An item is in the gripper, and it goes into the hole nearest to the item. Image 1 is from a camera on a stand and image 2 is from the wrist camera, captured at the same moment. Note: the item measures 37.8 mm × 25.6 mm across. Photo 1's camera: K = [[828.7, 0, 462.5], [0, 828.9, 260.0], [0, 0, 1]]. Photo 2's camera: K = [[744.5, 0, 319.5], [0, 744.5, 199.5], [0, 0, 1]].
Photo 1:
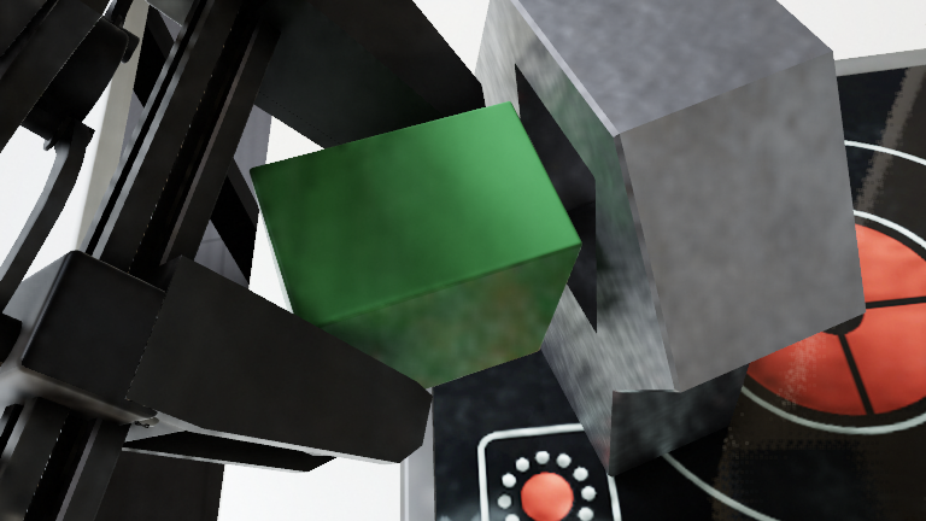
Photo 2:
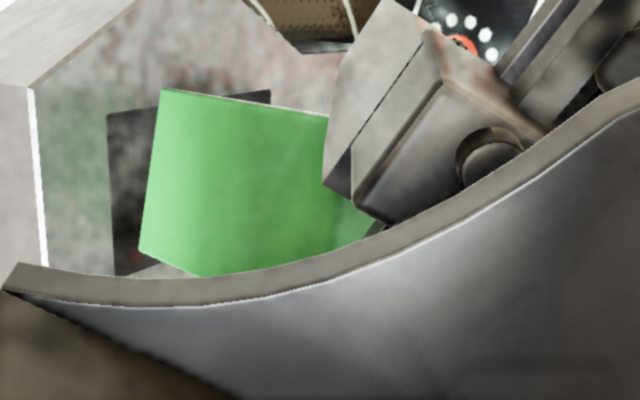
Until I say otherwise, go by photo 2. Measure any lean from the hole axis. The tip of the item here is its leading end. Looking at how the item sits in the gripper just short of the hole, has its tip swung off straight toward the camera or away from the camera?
Its tip has swung 8° away from the camera.

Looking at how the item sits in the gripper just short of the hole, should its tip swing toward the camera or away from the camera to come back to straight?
Its tip should swing 8° toward the camera.

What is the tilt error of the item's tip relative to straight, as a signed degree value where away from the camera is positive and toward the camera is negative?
+8°

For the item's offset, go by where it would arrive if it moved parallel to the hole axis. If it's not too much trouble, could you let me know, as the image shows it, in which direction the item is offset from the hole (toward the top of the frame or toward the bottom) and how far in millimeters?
Toward the top of the frame, 2 mm

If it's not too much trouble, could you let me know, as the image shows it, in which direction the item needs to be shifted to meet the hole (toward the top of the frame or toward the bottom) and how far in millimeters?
Toward the bottom of the frame, 2 mm

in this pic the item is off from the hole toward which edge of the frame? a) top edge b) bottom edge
a

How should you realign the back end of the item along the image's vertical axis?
Tilt it up

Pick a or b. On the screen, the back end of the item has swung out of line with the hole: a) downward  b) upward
a

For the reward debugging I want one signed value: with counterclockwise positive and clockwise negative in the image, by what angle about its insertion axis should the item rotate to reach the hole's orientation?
12°

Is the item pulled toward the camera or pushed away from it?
pushed

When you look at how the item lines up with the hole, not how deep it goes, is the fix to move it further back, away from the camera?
No
